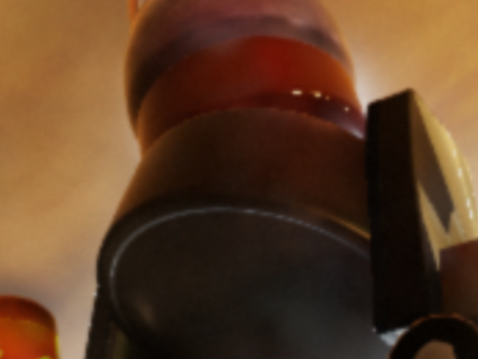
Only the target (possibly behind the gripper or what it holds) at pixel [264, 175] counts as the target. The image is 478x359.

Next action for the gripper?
Swing the grasped lid's back end 20.3° right and 15.0° away from the camera, pivoting on its leading end. Then push it straight on.
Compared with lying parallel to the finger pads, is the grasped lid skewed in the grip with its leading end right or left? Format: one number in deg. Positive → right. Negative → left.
0.2
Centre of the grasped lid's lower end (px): (278, 230)
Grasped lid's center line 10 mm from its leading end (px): (267, 276)
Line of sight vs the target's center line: 52.7°
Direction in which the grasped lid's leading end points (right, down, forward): [0.05, -0.64, 0.77]
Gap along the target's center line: 12.0 mm
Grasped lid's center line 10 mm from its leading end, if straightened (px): (293, 283)
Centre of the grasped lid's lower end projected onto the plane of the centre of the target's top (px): (263, 174)
